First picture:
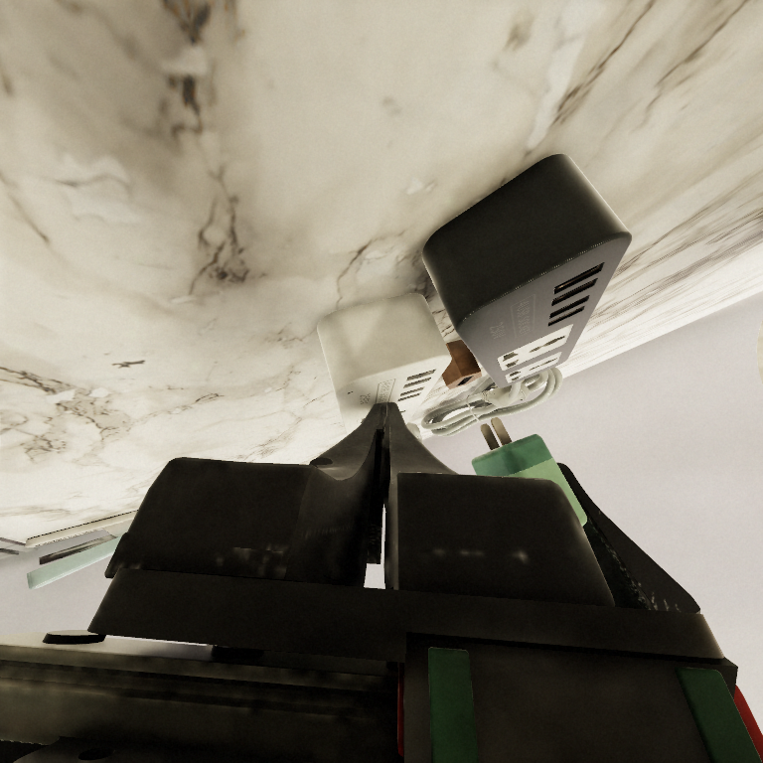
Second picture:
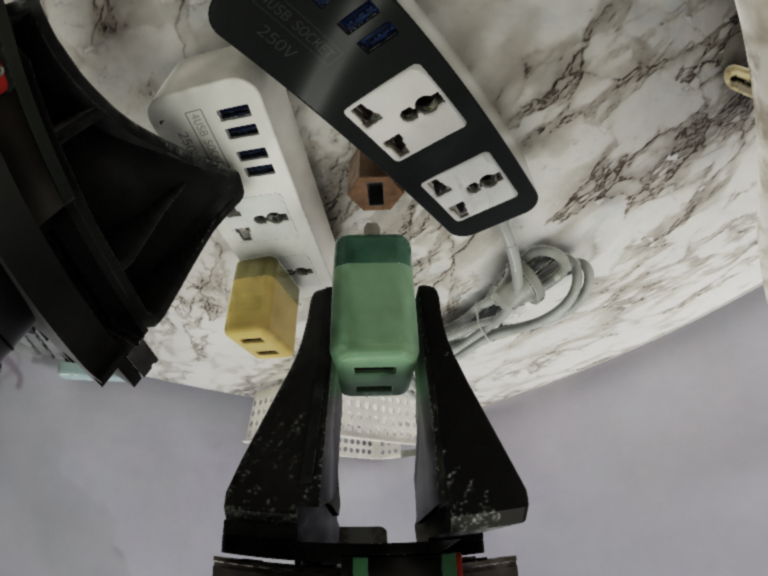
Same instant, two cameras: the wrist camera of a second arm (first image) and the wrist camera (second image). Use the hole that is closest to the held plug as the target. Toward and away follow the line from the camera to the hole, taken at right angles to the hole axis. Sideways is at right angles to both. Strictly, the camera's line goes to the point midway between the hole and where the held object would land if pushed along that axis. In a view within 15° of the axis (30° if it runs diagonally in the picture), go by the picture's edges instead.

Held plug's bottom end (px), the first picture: (488,421)
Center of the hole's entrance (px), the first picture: (464,381)
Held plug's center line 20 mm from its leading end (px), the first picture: (504,453)
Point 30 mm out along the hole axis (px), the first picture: (484,424)
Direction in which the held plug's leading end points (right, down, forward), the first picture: [-0.34, -0.87, 0.35]
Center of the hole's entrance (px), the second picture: (375,194)
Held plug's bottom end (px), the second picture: (371,233)
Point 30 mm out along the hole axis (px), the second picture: (375,246)
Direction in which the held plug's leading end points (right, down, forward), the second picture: [-0.03, -0.84, 0.54]
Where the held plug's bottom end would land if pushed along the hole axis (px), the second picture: (372,182)
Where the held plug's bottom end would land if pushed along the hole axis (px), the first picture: (468,376)
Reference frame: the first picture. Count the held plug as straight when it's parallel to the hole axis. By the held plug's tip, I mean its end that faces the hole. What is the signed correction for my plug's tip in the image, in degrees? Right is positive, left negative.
2°
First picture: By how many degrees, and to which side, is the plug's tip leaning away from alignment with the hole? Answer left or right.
2 degrees, left
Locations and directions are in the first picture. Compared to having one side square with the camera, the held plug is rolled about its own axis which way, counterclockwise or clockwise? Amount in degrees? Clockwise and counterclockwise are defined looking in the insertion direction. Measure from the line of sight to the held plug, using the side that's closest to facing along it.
34 degrees clockwise
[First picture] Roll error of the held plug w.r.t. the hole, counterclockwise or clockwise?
Clockwise
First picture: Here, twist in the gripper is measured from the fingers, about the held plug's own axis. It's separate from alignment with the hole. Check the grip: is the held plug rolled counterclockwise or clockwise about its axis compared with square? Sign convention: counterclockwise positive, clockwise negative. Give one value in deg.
-1
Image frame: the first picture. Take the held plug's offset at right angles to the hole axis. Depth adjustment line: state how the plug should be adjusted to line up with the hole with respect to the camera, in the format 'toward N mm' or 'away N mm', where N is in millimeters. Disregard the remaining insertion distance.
away 8 mm
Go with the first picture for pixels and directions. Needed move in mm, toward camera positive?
-8 mm
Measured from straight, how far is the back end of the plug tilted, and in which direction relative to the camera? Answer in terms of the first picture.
2°, toward the camera
